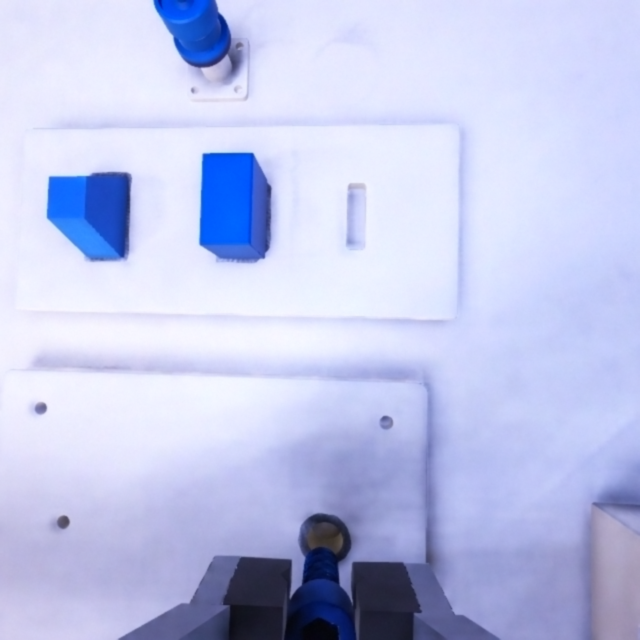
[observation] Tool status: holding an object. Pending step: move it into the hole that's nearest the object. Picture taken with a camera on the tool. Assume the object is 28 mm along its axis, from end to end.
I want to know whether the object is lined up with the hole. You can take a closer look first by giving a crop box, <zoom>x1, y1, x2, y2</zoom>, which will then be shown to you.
<zoom>250, 470, 420, 640</zoom>
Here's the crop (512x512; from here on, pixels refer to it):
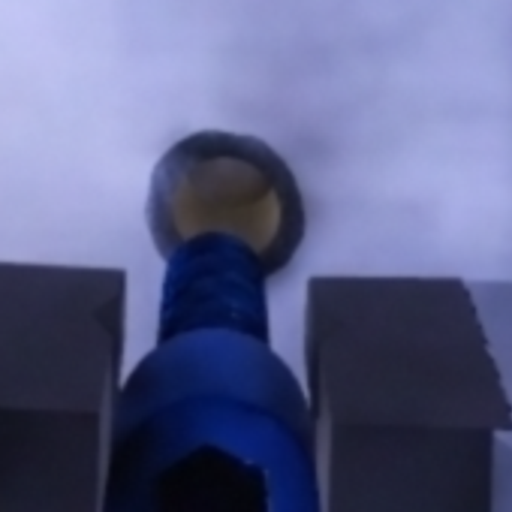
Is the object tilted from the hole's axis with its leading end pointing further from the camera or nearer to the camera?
further
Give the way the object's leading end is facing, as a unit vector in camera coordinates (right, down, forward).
[0.01, 0.13, 0.99]
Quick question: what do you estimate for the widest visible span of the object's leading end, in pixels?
110 px
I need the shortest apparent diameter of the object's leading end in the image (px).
102 px
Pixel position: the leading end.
(214,282)
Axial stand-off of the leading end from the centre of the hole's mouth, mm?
3.0 mm
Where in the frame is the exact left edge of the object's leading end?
(163,275)
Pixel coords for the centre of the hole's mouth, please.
(225,212)
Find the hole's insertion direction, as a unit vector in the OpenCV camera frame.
[0.07, 0.05, 1.00]
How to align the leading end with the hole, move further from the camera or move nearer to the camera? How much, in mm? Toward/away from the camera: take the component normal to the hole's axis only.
nearer, 4.0 mm
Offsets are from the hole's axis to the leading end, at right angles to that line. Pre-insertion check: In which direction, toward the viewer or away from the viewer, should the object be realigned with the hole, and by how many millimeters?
Toward the viewer, 4.0 mm
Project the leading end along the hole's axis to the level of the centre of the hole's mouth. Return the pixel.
(216,262)
